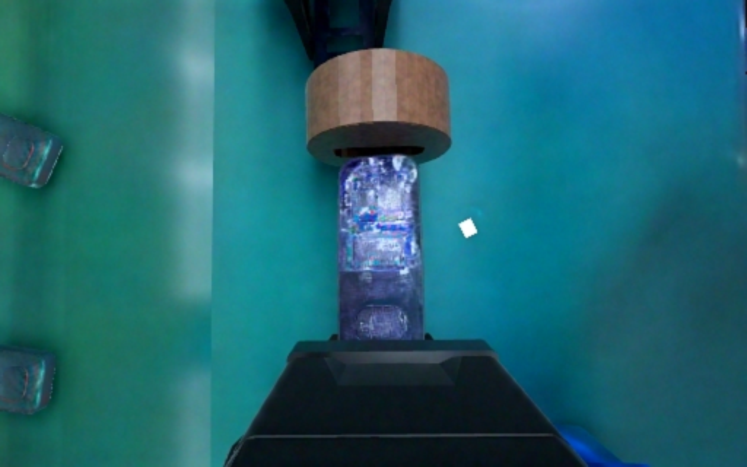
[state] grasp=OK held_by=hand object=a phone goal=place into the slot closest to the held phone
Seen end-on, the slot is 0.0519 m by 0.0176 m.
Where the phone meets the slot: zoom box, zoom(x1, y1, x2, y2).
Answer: zoom(250, 90, 520, 360)
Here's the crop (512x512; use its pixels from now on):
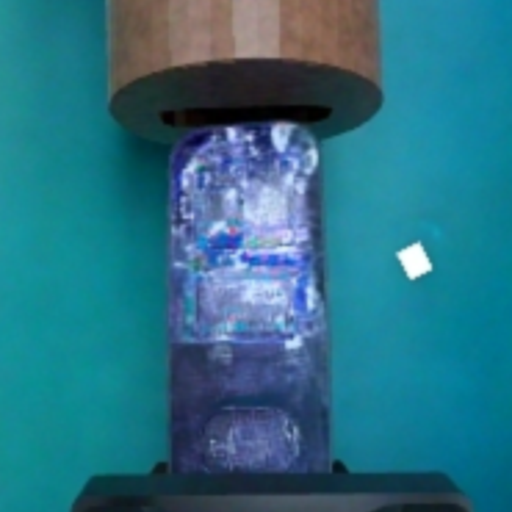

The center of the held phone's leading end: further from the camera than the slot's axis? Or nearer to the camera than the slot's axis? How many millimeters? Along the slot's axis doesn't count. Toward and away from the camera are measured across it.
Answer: Unclear from this view: somewhere between 0.0 mm and 11.0 mm further. I'd look again from closer, or from another side.

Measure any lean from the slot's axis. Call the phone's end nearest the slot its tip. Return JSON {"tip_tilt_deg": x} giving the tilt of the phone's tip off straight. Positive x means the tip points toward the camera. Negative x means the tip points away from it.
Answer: {"tip_tilt_deg": -5.6}

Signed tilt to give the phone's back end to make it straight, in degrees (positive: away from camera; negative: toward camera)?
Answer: +5.6°

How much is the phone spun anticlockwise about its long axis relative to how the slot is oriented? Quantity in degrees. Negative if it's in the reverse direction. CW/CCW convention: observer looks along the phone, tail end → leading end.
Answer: 8.3

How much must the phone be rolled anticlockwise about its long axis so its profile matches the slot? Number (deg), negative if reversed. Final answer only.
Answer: -8.3

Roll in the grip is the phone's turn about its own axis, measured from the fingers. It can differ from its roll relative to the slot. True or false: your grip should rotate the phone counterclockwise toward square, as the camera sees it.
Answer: False

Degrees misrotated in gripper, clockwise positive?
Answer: -8.6°
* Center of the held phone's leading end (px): (244, 127)
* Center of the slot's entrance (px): (245, 116)
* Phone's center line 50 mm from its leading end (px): (247, 287)
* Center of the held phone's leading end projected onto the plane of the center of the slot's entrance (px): (244, 118)
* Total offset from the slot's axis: 2.4 mm
